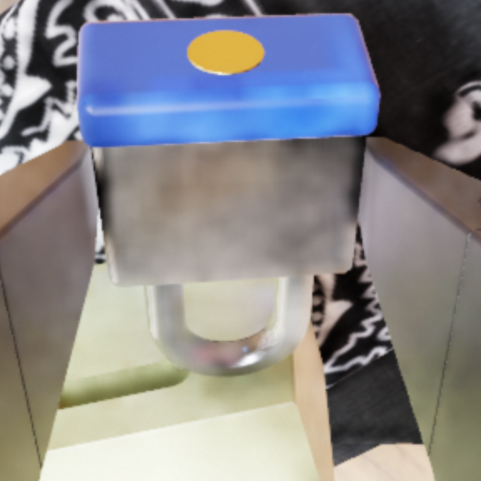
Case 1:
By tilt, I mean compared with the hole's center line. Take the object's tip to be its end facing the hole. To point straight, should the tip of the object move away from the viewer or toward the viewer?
toward
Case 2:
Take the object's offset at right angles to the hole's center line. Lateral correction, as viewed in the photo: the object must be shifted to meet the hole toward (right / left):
Left
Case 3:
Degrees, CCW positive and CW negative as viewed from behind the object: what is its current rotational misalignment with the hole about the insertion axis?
4°
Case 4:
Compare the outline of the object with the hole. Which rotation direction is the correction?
Clockwise
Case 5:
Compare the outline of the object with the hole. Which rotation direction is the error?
Counterclockwise
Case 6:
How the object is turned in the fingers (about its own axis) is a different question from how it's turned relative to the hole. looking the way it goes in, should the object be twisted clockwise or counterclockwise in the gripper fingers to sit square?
clockwise
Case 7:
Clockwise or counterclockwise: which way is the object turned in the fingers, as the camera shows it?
counterclockwise
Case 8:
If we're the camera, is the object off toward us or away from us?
toward us
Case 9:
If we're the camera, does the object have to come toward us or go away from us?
away from us
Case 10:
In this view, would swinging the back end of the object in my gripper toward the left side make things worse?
No
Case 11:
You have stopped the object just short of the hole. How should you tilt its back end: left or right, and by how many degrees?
Left, 11°
